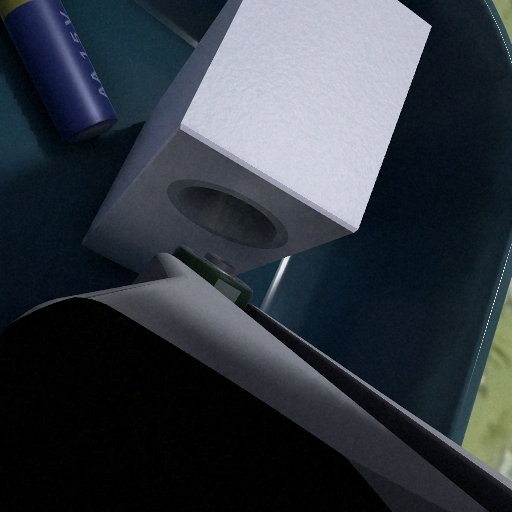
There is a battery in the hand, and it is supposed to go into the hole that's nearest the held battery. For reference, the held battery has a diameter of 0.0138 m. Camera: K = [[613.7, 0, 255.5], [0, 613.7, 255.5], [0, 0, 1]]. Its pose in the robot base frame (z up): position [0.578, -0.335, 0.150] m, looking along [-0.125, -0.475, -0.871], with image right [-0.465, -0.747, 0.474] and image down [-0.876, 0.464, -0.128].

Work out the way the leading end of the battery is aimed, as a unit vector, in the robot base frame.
[0.48, -0.79, 0.37]

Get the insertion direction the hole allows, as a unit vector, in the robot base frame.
[0.55, -0.83, 0.00]

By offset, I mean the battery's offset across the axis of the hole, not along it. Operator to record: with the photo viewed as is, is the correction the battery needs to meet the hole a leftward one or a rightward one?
Leftward

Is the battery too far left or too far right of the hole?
right

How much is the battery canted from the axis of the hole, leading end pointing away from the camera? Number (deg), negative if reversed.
-20

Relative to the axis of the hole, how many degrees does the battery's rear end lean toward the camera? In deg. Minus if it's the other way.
-20

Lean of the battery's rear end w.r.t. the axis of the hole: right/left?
Left

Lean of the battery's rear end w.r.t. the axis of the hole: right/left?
Left

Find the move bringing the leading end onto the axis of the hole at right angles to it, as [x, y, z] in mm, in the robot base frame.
[1.7, 1.1, -0.3]
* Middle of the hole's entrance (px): (227, 216)
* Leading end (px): (222, 259)
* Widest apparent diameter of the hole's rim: 107 px
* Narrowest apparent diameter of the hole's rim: 39 px
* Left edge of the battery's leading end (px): (187, 236)
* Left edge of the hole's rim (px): (177, 194)
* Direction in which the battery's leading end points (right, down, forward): [0.54, -0.84, -0.01]
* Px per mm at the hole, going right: 6.4
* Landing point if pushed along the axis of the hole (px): (238, 222)
